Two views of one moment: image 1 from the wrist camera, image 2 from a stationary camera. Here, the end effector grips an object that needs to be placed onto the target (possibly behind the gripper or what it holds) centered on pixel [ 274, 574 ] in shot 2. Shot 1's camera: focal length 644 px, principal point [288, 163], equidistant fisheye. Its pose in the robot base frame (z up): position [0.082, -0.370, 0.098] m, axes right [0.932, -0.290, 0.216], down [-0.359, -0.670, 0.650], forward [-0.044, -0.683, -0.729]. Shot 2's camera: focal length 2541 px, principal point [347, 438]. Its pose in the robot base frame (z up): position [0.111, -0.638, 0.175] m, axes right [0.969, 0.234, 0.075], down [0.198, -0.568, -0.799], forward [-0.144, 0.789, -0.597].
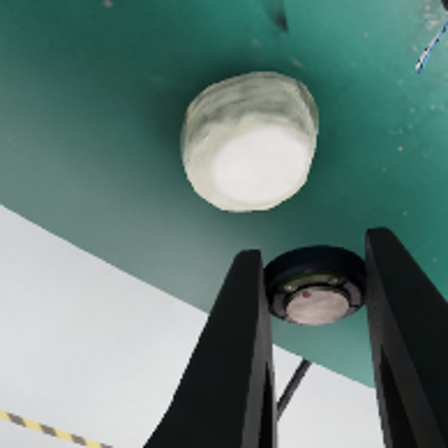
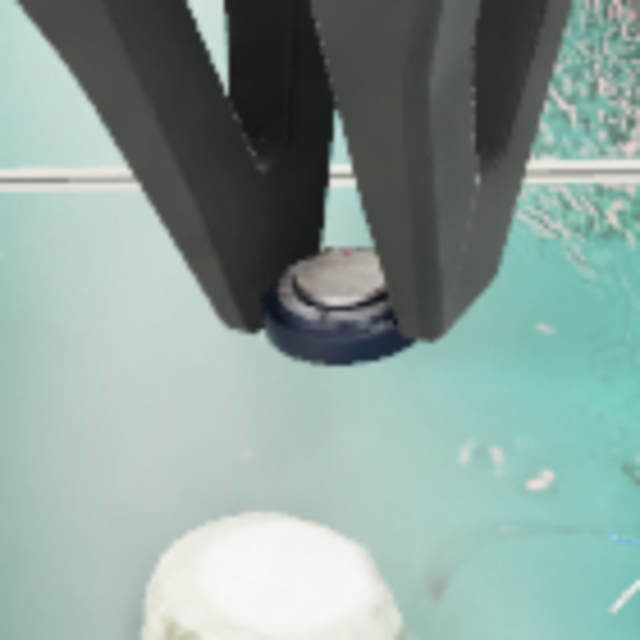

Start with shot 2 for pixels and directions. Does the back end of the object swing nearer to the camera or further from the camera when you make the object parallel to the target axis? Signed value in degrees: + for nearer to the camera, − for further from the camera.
2.3
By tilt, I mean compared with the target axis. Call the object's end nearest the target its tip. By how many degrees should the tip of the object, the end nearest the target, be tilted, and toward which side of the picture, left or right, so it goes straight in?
9.2° to the left
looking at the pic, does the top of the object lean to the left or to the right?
left
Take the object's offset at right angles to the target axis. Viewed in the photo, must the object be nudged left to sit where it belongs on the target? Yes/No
Yes
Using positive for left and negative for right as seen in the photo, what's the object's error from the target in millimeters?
-5 mm
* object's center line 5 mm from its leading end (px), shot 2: [343, 273]
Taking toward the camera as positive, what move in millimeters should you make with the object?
2 mm
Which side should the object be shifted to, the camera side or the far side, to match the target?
The camera side, 2 mm.
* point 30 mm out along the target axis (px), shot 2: [293, 325]
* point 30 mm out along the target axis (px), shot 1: [293, 305]
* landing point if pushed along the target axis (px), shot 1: [273, 149]
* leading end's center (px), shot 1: [314, 279]
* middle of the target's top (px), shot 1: [256, 171]
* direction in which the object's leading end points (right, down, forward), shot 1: [-0.06, -0.70, 0.72]
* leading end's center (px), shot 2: [348, 319]
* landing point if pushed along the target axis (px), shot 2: [326, 562]
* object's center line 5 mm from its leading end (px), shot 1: [317, 308]
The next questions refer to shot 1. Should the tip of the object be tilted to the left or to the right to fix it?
The tip should be tilted to the left.
